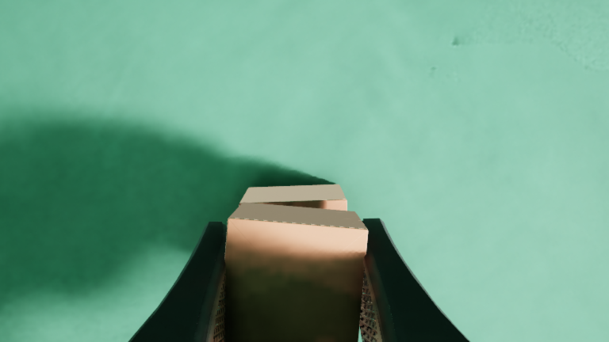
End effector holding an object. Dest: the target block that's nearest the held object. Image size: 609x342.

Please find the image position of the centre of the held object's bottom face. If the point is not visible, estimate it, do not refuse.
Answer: (294, 260)
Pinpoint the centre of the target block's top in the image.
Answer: (294, 252)
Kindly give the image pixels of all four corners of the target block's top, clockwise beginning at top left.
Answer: (238, 202), (347, 198), (350, 300), (243, 304)
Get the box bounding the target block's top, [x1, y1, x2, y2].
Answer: [238, 198, 350, 304]
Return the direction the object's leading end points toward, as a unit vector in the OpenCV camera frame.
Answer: [0.00, -0.06, 1.00]
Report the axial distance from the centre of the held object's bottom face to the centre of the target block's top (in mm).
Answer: 8.5
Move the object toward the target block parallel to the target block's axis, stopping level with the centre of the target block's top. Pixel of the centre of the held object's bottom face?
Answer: (294, 252)
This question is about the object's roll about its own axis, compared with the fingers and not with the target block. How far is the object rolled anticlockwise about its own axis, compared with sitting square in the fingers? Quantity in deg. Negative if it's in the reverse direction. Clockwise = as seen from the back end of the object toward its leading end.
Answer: -6.0
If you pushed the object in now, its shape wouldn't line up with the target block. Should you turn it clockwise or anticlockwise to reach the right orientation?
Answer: Turn it anticlockwise.
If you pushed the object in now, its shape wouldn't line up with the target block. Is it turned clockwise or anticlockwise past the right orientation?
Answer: It's turned clockwise past it.
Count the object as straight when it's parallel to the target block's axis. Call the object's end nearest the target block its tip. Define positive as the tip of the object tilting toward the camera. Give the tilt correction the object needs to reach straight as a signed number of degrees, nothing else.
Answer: 3.7
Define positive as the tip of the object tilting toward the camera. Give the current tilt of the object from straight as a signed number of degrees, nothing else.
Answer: -3.7
